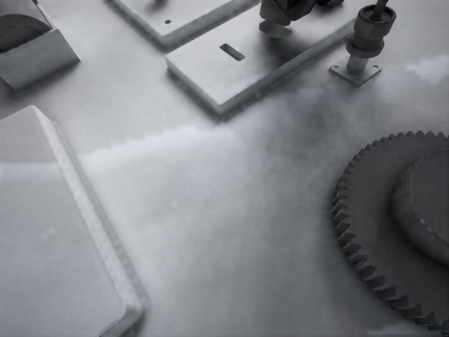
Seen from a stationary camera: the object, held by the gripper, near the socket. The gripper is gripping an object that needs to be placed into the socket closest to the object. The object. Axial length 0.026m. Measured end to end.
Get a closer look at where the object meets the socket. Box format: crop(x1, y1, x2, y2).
crop(220, 0, 320, 100)
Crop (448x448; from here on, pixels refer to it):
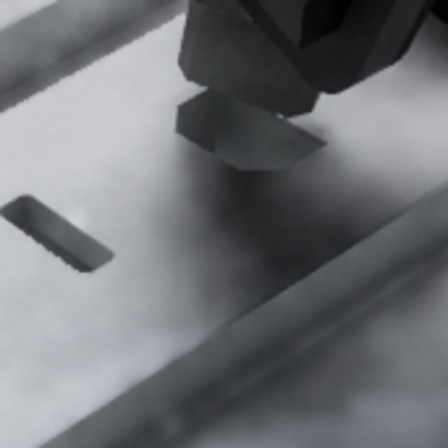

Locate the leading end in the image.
(249, 77)

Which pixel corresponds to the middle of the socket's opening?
(239, 130)

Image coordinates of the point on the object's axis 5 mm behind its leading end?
(260, 34)

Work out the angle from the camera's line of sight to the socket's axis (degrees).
59°

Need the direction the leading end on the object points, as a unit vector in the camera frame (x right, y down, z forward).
[-0.06, 0.38, 0.92]

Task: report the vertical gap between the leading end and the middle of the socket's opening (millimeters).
4.9 mm

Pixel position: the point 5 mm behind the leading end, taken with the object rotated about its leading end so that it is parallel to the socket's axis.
(252, 31)

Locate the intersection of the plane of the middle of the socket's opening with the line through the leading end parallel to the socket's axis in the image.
(247, 119)

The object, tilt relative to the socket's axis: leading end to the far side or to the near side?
Far side

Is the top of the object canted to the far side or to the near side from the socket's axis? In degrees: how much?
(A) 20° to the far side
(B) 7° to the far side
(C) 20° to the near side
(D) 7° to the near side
D

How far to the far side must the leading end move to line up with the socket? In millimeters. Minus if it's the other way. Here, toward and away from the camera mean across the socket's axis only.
-2.0

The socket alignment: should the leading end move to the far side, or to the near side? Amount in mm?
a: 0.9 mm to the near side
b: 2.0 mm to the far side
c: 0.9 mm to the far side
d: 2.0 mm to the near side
d

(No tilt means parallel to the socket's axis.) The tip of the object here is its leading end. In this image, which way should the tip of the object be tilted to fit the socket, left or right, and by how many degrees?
Right, 11 degrees
